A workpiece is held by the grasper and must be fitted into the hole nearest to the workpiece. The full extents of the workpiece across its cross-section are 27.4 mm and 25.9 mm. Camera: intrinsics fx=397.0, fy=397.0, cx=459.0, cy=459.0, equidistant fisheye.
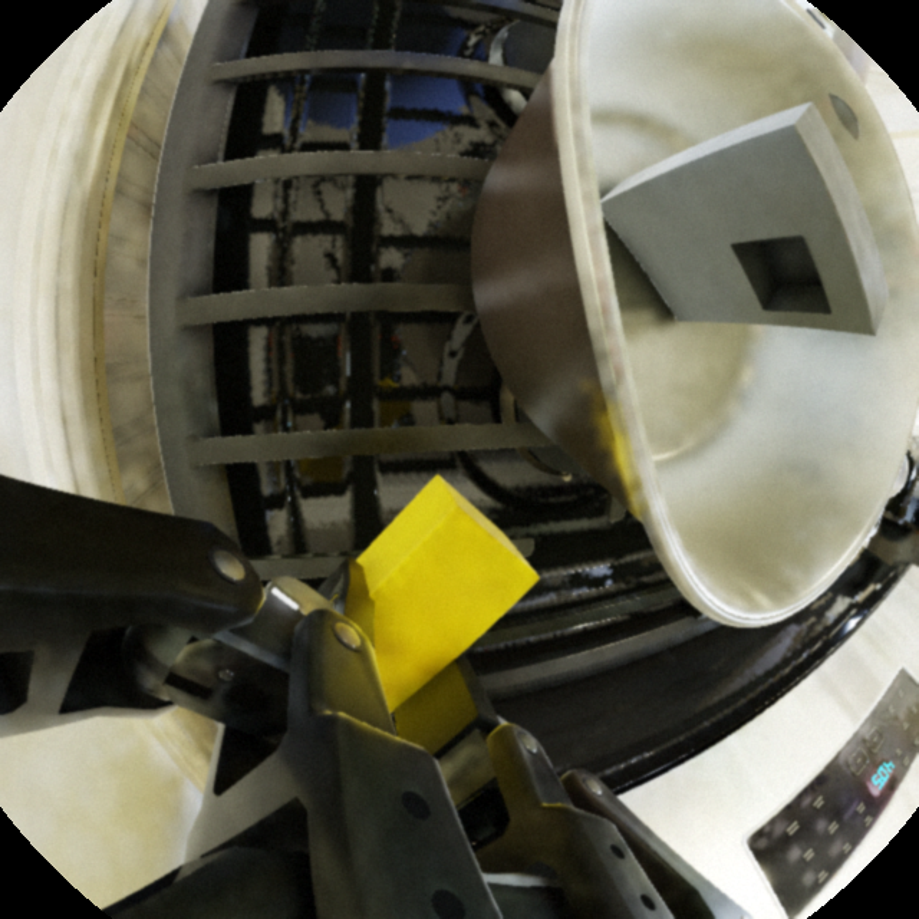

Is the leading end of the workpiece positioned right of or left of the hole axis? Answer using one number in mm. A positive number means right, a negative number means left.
-18.6
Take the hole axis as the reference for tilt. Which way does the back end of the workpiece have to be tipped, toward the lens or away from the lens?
Away from the lens
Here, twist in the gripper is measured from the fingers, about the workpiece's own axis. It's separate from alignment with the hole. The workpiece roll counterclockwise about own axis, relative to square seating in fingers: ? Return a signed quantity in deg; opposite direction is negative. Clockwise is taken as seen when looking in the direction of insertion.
-4.2
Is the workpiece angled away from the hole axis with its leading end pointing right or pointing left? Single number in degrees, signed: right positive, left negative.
-0.6
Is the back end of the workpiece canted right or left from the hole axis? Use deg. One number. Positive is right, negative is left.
0.6
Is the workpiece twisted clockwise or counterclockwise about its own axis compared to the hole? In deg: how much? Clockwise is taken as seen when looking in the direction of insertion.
Counterclockwise, 4.2 deg
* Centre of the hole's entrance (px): (781, 276)
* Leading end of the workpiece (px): (485, 522)
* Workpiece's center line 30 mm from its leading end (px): (400, 608)
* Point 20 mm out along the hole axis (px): (757, 315)
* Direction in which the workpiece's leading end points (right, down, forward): [0.69, -0.73, -0.01]
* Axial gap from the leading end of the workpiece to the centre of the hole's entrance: 112.3 mm
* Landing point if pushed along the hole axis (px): (735, 235)
